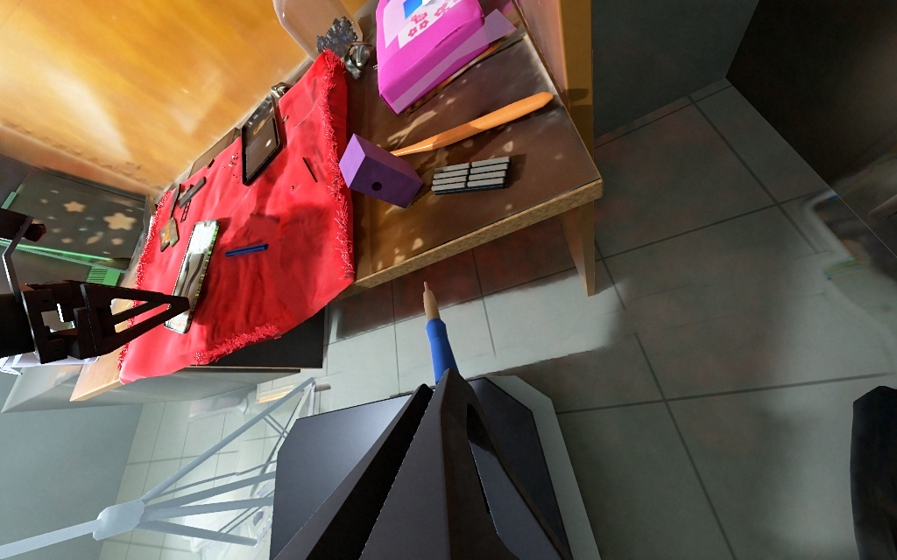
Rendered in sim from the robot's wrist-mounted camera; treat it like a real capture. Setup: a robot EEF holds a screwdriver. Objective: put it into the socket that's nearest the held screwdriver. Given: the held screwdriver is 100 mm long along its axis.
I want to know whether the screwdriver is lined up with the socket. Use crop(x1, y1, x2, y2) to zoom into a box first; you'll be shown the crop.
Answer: crop(320, 140, 540, 360)
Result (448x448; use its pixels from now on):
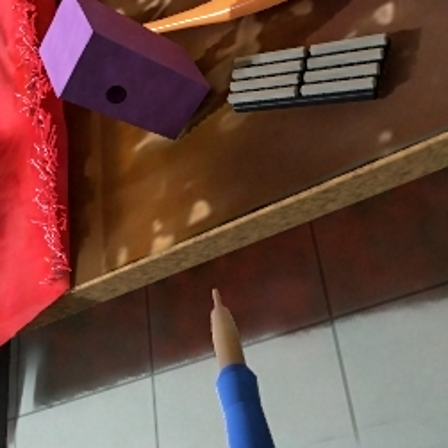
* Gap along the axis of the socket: 94 mm
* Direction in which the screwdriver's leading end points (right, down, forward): [-0.23, -0.71, 0.67]
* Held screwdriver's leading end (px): (215, 290)
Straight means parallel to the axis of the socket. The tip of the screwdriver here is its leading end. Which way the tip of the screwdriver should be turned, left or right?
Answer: It should be turned to the left.
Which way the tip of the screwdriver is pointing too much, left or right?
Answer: It points too much to the right.
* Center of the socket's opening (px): (116, 94)
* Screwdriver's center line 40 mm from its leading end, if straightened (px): (280, 419)
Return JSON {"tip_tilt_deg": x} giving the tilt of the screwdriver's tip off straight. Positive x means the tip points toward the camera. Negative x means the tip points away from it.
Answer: {"tip_tilt_deg": -11}
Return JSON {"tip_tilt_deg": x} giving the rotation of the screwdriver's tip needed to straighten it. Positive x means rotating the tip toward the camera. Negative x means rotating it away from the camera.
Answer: {"tip_tilt_deg": 11}
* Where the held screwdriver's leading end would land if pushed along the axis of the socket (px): (115, 94)
